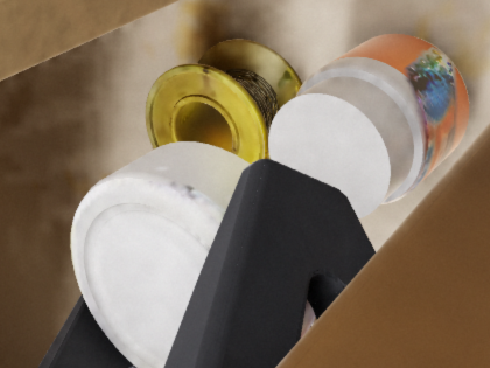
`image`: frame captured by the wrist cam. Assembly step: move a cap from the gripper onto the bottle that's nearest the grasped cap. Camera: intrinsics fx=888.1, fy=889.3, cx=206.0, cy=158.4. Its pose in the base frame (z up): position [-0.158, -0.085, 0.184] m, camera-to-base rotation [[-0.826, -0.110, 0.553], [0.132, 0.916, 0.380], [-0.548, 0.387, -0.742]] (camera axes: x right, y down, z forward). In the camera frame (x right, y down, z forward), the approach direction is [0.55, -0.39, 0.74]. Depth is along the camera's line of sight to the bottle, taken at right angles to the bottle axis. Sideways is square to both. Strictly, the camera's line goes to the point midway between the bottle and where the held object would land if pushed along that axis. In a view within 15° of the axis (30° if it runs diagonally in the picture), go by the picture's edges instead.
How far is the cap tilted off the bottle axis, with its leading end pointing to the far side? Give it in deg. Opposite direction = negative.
-1
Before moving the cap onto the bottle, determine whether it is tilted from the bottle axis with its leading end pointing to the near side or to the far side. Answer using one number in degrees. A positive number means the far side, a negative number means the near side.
-1
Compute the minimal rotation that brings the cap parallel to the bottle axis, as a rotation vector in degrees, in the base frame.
[1, 0, 0]
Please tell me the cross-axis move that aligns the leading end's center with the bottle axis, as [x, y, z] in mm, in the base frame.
[6.1, 5.9, 0.0]
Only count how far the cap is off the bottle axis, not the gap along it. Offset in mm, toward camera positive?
8.5 mm
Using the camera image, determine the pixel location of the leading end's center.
(217, 250)
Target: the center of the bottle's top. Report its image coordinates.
(327, 158)
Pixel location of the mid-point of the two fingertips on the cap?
(212, 228)
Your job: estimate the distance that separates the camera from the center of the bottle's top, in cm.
16.0 cm
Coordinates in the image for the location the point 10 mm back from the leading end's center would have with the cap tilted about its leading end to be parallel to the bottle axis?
(175, 286)
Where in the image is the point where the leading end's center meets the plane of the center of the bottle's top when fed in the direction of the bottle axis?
(356, 131)
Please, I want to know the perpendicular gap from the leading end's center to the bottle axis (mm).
8.5
